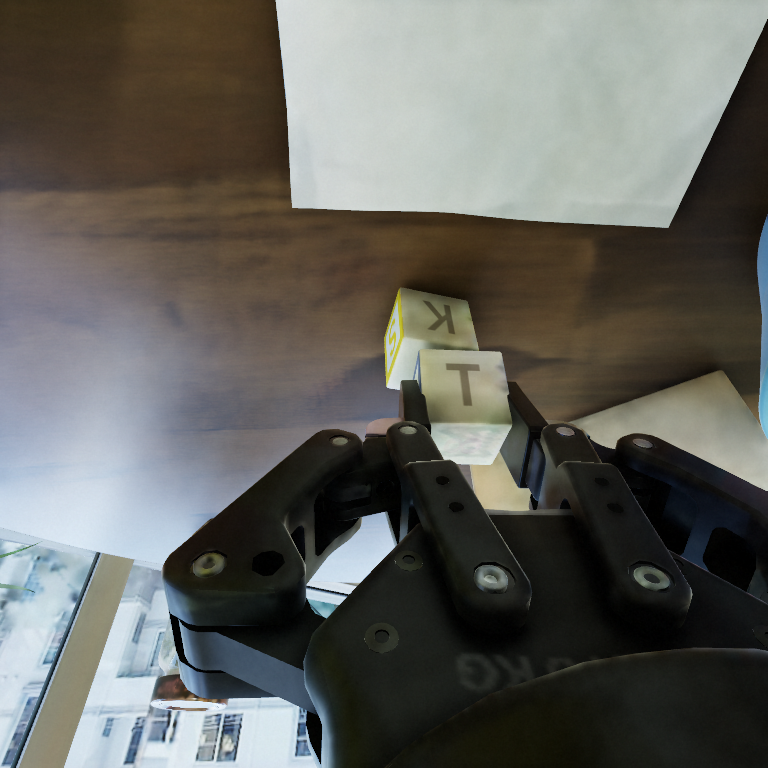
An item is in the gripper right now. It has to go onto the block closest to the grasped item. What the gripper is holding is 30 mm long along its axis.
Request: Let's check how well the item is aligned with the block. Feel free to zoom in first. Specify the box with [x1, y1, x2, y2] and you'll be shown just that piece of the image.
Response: [300, 290, 570, 560]
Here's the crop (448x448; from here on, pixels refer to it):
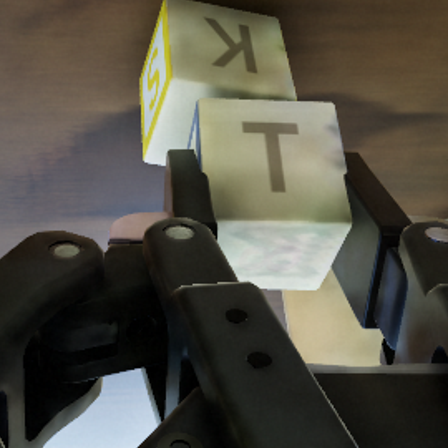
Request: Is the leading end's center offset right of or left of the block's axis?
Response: Right
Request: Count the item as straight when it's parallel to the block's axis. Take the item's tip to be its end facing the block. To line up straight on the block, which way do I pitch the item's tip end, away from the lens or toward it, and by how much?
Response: Away from the lens, 6.2°
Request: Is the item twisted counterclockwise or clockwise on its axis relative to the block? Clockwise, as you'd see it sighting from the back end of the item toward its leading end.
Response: Counterclockwise
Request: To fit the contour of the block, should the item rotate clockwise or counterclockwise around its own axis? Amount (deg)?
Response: Clockwise, 8.6°
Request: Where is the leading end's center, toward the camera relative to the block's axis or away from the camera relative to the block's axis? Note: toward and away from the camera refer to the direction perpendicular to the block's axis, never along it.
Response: Away
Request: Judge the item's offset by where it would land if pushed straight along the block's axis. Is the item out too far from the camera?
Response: Yes
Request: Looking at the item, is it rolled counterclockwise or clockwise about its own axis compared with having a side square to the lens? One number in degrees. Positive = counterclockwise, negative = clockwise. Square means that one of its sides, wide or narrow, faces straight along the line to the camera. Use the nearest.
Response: -14.6
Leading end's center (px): [253, 139]
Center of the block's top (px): [217, 133]
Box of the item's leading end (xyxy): [180, 94, 335, 178]
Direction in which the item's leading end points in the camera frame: [-0.01, -0.81, 0.58]
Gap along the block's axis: 1.8 mm
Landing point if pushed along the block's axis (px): [252, 134]
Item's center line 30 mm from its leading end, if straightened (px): [268, 247]
